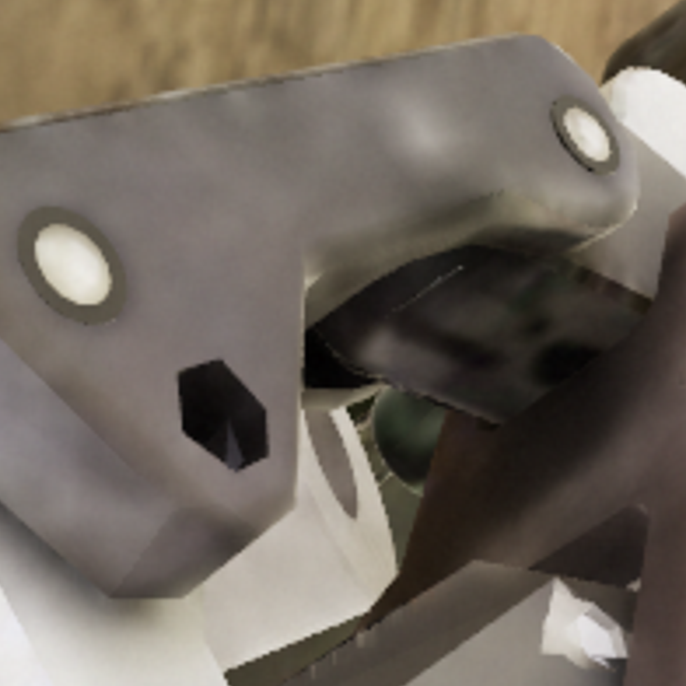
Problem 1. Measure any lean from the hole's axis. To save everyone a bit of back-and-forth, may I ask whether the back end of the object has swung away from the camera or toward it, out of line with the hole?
Toward
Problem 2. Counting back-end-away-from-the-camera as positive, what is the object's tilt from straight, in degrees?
-12 degrees
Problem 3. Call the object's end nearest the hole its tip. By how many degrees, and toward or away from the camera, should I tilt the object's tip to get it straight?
12 degrees, toward the camera.
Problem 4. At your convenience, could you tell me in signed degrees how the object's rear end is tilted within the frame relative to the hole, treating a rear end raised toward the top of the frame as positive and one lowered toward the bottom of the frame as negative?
+20°
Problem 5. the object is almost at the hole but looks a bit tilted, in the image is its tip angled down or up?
its tip is angled down.
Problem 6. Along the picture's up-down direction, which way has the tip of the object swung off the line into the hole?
Downward
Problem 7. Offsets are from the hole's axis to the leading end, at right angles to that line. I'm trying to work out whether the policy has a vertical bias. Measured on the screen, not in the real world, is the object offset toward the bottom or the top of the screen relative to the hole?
Bottom
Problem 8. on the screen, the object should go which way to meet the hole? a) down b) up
b
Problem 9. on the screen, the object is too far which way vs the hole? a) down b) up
a
